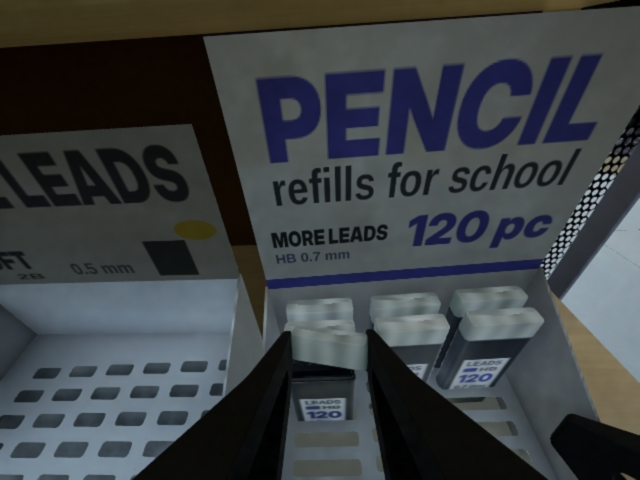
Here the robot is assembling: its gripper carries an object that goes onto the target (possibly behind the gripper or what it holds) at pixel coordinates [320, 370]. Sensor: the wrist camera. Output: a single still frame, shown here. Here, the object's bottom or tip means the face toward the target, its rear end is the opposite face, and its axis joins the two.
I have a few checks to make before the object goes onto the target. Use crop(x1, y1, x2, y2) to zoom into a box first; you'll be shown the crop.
crop(230, 280, 400, 450)
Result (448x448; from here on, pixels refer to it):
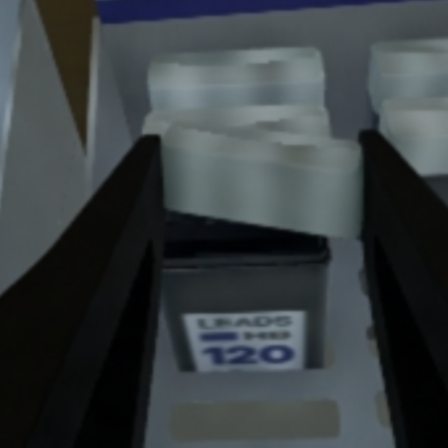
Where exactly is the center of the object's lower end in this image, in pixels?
[261, 208]
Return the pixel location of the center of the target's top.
[237, 237]
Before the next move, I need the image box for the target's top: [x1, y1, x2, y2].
[149, 215, 324, 260]
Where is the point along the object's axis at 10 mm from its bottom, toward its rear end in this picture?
[259, 153]
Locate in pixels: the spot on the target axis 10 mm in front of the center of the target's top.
[234, 207]
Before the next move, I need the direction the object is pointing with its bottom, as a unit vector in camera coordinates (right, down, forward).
[0.04, 0.97, 0.22]
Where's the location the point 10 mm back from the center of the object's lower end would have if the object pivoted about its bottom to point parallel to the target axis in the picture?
[259, 173]
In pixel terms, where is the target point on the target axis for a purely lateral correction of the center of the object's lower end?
[234, 200]
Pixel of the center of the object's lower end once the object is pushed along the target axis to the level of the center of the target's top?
[263, 245]
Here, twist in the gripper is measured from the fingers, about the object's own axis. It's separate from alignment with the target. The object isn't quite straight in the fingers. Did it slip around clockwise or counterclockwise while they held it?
It slipped around clockwise, 15 degrees.
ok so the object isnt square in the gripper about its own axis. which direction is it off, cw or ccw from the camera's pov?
cw
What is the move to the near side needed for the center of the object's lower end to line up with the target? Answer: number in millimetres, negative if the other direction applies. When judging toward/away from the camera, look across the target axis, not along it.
-1.8
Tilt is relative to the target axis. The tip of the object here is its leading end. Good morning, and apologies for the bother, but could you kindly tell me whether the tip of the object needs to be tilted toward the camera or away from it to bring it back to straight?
Away
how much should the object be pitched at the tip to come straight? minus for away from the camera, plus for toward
-23°
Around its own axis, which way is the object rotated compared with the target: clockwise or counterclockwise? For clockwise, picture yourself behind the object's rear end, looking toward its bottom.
clockwise
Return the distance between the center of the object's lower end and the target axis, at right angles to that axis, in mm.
4.6 mm
